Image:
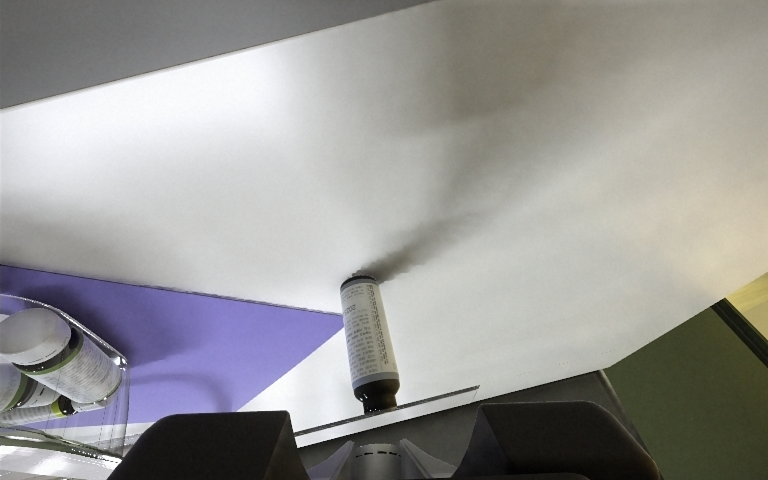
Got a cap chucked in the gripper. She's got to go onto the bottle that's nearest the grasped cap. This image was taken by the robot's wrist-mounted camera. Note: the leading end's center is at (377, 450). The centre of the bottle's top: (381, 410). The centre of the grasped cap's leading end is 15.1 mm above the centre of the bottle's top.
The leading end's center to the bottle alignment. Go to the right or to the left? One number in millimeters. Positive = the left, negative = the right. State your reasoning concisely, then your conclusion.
Leading end at (377, 450), bottle at (381, 410)
Gap along the axis ≈ 15.1 mm
Pushed straight on, it lands at (371, 413)
Its miss has a component of 9.8 px to the left
Scale that way ≈ 2.11 px/mm
Offset = 9.8 / 2.11 = 4.6 mm
Final answer: -4.6
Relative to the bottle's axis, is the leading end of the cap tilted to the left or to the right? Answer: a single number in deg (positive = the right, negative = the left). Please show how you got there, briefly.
Leading end at (377, 450)
10 mm back along its center line: (377, 478)
If it were straight, that would be at (381, 478)
The difference has a component of 3.8 px to the left
At about 2.37 px/mm, that's 3.8 / 2.37 = 1.6 mm
Its tail end leans asin(1.6 / 10) = 9° that way, so its leading end points to the right
Final answer: 9
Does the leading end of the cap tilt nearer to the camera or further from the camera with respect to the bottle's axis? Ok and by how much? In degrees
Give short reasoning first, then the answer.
If it were straight, the cap would be seen about 86° from end-on
It's seen about 76° from end-on
Its tail end leans 86 - 76 = 10° nearer to the camera, so its leading end points further from the camera
Final answer: further, 10°
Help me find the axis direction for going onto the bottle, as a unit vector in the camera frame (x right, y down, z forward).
[-0.20, -0.77, 0.60]
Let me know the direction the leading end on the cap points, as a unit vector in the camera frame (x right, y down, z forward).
[-0.03, -0.67, 0.74]
